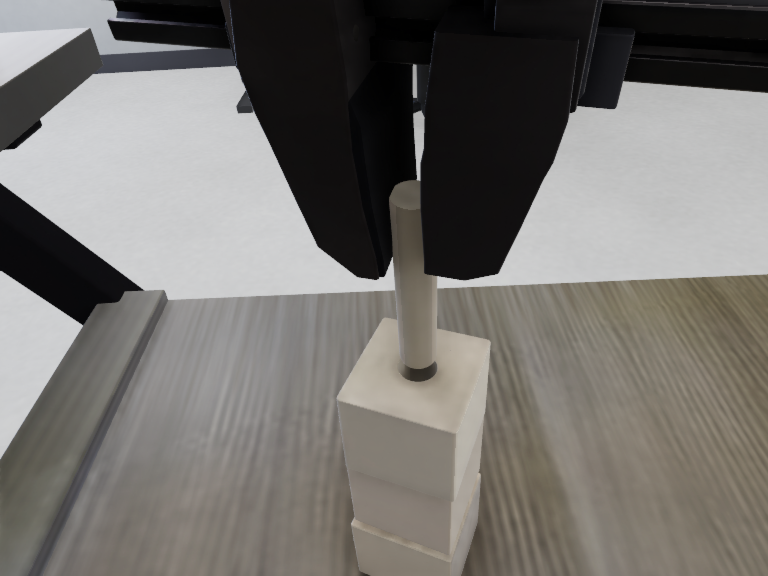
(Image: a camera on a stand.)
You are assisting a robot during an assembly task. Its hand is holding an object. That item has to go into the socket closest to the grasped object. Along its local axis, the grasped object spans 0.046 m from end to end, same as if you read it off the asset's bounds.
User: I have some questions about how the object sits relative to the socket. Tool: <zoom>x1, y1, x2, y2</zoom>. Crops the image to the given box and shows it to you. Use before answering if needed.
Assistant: <zoom>290, 200, 470, 380</zoom>
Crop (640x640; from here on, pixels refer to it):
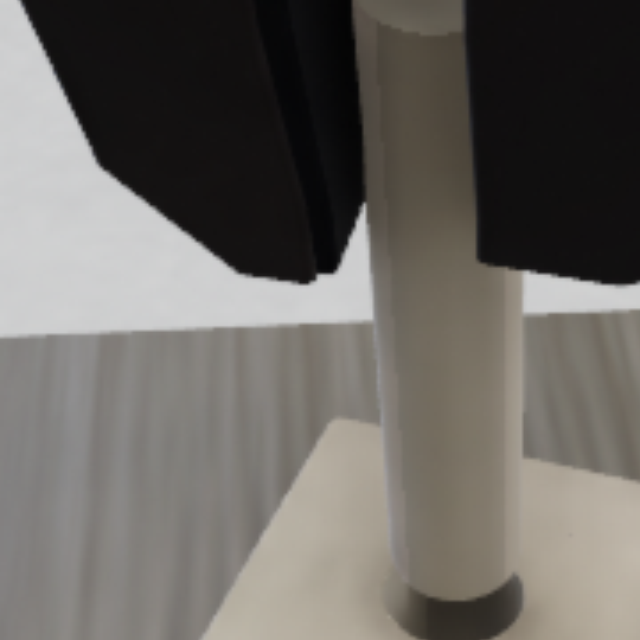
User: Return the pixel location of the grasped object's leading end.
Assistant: (456, 550)
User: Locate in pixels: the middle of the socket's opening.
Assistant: (453, 592)
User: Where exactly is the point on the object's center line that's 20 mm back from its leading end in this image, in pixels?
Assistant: (449, 344)
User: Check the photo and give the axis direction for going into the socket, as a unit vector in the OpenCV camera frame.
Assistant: [0.06, 0.79, 0.61]
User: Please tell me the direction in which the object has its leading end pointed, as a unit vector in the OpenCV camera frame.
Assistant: [0.06, 0.69, 0.73]
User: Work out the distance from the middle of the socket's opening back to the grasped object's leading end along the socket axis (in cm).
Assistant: 0.42
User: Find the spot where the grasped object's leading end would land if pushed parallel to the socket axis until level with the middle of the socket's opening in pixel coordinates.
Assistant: (457, 596)
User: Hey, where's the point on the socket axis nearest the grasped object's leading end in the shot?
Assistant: (452, 546)
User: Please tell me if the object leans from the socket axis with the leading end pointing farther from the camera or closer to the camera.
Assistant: Farther
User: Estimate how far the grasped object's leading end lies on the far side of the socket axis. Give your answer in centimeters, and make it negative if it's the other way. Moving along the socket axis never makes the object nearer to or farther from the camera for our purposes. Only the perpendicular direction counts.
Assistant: -0.04
